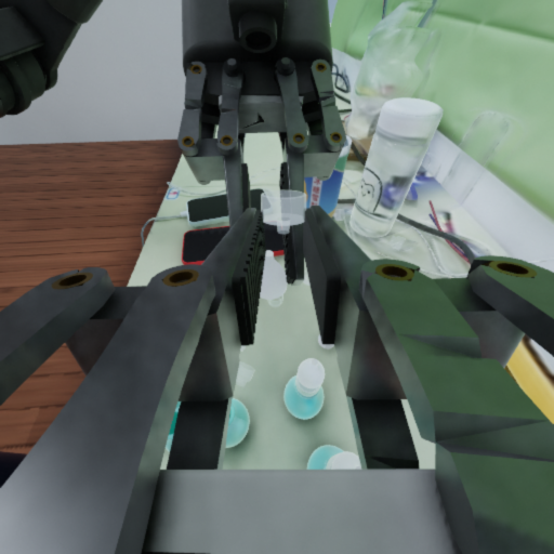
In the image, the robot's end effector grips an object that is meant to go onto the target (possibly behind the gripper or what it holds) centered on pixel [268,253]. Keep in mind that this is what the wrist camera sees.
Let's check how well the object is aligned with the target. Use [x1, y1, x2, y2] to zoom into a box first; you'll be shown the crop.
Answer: [230, 160, 340, 270]
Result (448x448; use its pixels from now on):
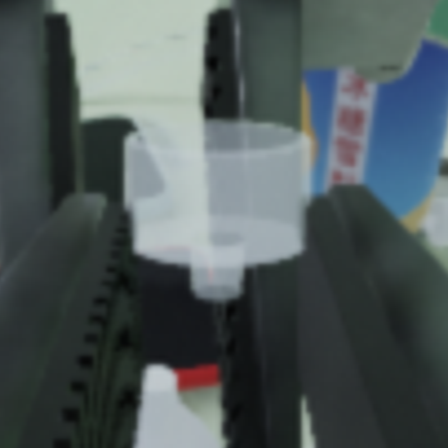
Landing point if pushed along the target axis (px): (215, 370)
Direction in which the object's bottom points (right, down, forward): [0.00, 0.87, 0.49]
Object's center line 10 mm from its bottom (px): (217, 203)
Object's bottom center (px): (217, 292)
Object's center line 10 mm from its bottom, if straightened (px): (219, 218)
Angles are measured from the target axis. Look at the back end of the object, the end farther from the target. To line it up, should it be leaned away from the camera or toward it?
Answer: Toward it
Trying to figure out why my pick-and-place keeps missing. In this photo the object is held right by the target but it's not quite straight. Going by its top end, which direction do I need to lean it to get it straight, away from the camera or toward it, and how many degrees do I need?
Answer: Toward the camera, 21°
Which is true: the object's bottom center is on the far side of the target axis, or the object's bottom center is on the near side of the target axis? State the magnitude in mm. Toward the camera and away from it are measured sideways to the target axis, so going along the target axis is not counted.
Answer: 1.3 mm to the far side
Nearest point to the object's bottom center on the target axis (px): (154, 300)
